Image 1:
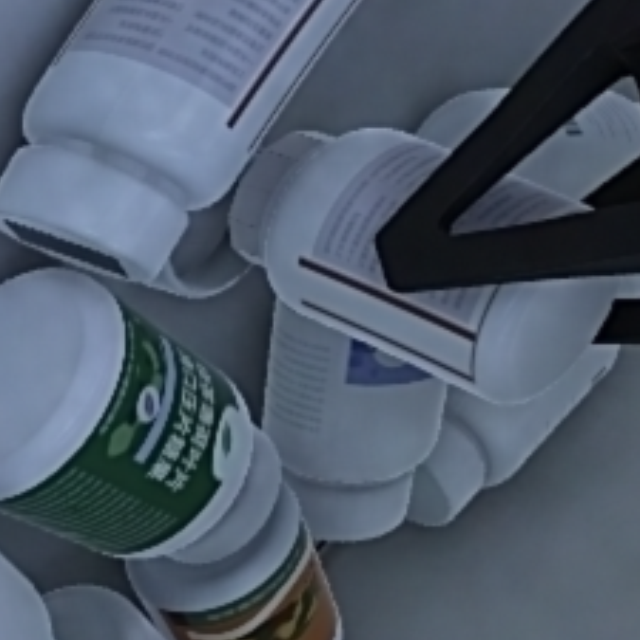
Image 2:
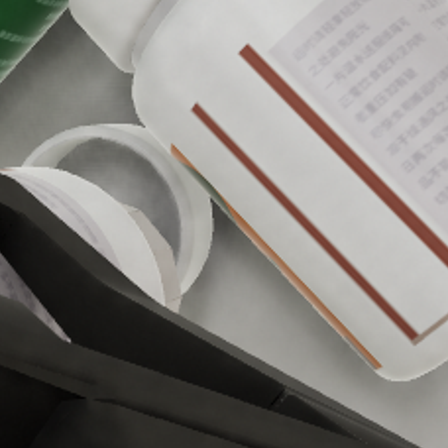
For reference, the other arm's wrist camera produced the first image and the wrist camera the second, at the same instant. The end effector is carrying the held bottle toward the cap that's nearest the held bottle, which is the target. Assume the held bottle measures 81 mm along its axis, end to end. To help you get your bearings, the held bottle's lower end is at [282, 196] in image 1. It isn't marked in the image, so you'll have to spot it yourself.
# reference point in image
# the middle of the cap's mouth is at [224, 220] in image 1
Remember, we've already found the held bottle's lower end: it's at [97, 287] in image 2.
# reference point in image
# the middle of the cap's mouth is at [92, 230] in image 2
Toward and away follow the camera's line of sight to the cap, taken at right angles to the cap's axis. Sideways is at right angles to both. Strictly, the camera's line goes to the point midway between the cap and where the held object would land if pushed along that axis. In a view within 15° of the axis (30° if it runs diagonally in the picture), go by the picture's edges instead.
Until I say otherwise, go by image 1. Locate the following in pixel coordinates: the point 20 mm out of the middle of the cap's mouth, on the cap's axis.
[289, 236]
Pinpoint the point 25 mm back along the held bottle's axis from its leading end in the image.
[363, 227]
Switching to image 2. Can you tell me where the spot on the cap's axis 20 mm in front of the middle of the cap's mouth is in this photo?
[45, 246]
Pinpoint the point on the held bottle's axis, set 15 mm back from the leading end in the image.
[55, 300]
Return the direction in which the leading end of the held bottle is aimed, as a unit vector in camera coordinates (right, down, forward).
[0.55, -0.16, 0.82]
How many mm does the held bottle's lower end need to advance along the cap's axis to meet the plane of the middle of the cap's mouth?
9.3 mm
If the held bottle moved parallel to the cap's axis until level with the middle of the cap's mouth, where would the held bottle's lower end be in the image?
[117, 278]
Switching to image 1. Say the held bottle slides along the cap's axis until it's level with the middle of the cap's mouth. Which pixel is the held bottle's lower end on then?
[252, 189]
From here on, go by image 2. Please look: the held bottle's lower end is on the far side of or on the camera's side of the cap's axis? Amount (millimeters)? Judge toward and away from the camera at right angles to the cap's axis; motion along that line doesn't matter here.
1.2 mm to the camera's side
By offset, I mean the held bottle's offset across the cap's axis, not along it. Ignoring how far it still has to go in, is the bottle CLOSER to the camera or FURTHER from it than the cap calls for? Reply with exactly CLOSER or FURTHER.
CLOSER
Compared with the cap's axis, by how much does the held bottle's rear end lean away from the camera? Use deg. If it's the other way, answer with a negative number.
4
